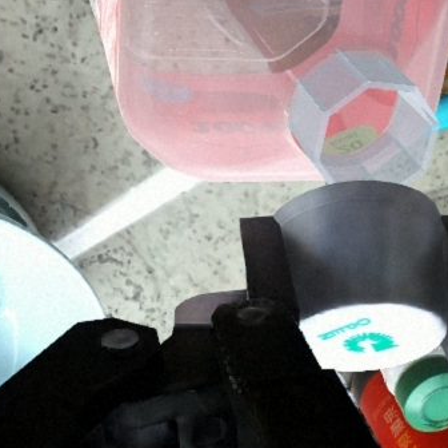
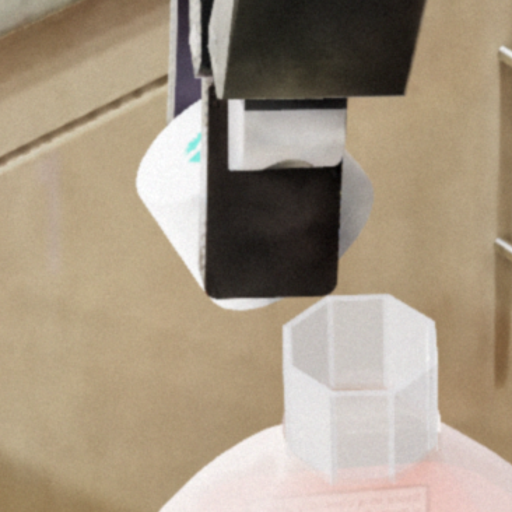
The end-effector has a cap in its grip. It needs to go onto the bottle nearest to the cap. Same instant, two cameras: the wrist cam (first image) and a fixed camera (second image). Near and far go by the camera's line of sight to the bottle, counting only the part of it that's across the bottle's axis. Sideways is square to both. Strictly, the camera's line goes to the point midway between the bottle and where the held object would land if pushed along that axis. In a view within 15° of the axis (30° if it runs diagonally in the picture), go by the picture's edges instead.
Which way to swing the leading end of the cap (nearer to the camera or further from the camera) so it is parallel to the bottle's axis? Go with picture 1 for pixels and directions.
Further
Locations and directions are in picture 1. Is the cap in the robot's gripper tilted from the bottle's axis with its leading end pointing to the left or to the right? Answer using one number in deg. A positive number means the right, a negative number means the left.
25
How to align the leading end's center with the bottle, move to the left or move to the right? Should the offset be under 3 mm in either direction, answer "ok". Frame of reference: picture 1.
Right
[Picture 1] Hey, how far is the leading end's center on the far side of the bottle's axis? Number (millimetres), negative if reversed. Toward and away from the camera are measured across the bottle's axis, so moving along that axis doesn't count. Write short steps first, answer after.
Picture 1: leading end at [353, 227], bottle at [376, 143]
Picture 2: leading end at [290, 238], bottle at [359, 344]
Let g be the gap along the axis, d the offset away from picture 1's camera, and s the offset to the right in picture 1
s ≈ -13.5 mm
In picture 1 it looks 9.2 mm out along the axis: 0.53 g + 0.85 d + 0.06 s = 9.2
In picture 2 it looks 17.5 mm out along the axis: 0.75 g - 0.49 d - 0.44 s = 17.5
Solving: g = 16.4 mm, d = 1.5 mm
Answer: 1.5
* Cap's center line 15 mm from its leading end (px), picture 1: [360, 298]
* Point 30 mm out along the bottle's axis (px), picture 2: [357, 201]
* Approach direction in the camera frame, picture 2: [-0.01, 0.77, 0.64]
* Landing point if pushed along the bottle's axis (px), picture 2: [293, 314]
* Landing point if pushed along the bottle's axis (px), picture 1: [327, 189]
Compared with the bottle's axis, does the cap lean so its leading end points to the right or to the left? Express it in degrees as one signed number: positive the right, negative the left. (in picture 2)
31
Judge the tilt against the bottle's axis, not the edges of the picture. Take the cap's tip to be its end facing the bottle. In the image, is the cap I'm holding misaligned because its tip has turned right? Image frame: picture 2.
Yes
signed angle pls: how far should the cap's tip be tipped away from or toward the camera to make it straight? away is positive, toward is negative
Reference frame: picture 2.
+5°
